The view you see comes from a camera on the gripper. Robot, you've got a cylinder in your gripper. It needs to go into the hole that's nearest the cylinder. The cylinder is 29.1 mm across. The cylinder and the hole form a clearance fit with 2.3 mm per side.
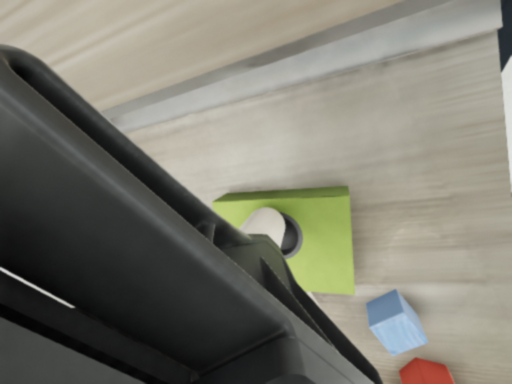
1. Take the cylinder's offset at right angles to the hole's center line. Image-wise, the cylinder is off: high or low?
High

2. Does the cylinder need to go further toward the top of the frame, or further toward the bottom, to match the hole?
Further toward the bottom

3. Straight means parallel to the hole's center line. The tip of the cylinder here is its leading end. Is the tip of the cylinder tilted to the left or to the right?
The tip is tilted to the left.

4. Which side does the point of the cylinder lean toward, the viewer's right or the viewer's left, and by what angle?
The viewer's left, 7°

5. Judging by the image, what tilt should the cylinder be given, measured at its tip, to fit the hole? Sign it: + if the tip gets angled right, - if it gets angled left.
7°

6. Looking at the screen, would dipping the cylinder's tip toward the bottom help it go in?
No

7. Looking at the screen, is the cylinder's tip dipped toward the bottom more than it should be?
Yes

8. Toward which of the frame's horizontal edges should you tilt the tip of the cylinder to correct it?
Toward the top edge

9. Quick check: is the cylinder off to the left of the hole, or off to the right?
It's off to the left.

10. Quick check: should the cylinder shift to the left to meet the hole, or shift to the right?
It should shift to the right.

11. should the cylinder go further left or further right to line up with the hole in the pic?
further right
